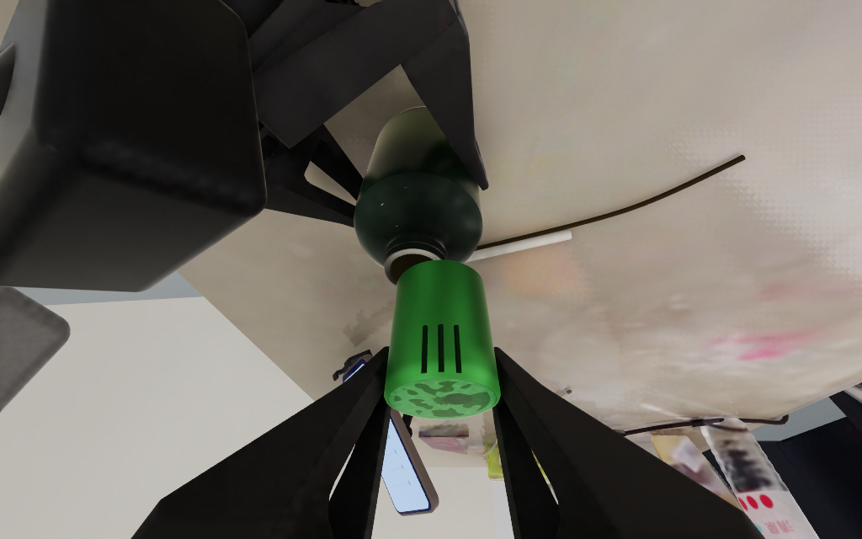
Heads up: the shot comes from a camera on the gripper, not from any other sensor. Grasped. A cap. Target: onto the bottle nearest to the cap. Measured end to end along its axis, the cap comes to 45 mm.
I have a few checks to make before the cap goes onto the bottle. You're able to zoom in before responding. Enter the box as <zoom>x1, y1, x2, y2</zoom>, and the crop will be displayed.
<zoom>330, 210, 600, 480</zoom>
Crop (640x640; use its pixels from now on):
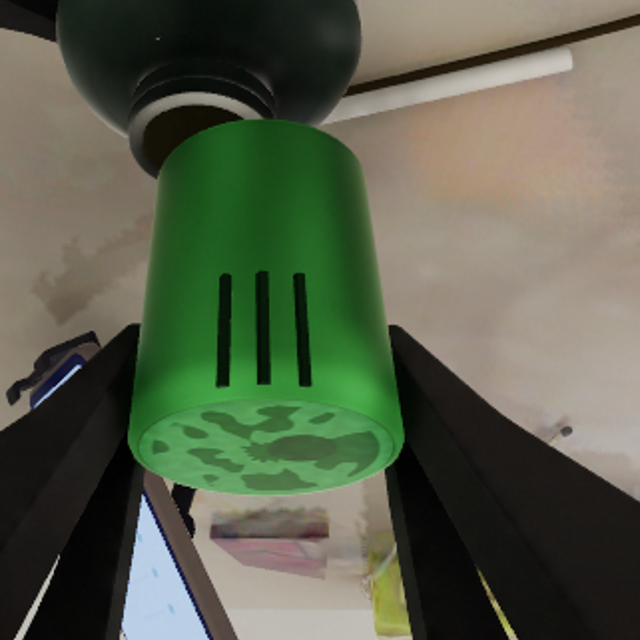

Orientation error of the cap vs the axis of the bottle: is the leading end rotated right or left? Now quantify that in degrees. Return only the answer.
1 degree left

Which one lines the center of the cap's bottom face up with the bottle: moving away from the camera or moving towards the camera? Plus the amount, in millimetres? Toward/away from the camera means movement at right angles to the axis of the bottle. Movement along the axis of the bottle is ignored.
6 mm towards

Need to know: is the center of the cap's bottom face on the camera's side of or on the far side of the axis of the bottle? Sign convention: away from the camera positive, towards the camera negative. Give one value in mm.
6

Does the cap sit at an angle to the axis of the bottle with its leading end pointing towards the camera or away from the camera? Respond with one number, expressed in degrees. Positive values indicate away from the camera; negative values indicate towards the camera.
1

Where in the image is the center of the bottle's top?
(200, 149)

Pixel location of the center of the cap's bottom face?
(261, 190)

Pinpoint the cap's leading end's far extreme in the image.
(255, 250)

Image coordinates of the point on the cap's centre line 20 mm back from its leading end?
(262, 289)

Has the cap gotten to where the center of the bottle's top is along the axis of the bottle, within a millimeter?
No

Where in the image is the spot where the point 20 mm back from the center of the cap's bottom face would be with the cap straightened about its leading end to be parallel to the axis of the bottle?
(260, 289)

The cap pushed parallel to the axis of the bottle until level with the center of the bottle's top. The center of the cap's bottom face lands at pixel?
(261, 175)
